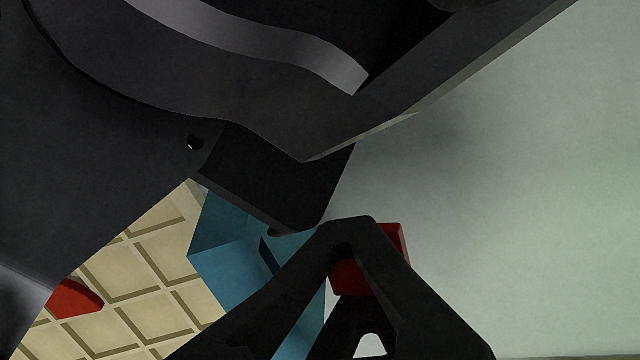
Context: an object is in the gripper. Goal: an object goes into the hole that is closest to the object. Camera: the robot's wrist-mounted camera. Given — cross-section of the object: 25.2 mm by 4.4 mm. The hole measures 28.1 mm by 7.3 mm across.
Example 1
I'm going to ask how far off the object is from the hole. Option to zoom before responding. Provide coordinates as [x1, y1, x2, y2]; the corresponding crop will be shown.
[220, 100, 480, 360]
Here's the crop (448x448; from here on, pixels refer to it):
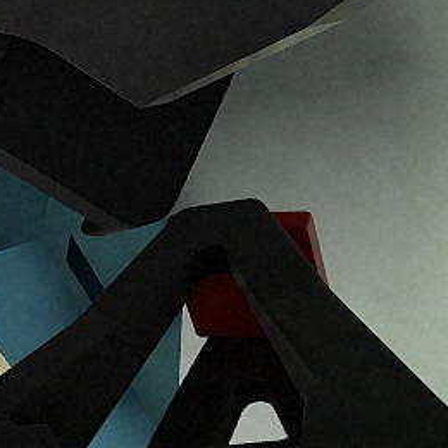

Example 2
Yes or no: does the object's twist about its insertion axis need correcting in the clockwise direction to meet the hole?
No

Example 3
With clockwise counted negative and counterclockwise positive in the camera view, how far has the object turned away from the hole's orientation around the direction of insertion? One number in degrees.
-2°

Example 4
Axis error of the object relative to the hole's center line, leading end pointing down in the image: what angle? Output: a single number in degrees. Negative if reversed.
-15

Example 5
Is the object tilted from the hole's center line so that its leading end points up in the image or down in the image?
up

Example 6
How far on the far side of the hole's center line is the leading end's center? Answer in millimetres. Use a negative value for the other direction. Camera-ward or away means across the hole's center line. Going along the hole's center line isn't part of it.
-4.1

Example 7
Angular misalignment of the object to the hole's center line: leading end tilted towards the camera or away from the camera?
away

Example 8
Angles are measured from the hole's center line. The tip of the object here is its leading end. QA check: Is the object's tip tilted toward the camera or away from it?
The tip is tilted 6° away from the camera.

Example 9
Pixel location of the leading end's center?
(182, 278)

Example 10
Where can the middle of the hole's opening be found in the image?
(102, 301)

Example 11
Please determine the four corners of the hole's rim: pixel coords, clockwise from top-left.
(70, 233), (135, 338), (132, 367), (65, 260)

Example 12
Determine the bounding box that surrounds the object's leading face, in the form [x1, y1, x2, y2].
[160, 214, 202, 338]

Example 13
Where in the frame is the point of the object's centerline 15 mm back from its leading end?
(264, 278)

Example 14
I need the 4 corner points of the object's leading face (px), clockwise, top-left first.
(167, 214), (202, 321), (196, 338), (160, 230)

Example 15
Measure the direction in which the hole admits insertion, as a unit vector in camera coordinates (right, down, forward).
[-0.92, 0.30, 0.25]

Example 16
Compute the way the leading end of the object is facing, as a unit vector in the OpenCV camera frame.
[-0.93, 0.05, 0.37]

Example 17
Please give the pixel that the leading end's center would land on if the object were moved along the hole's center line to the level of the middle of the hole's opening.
(94, 303)
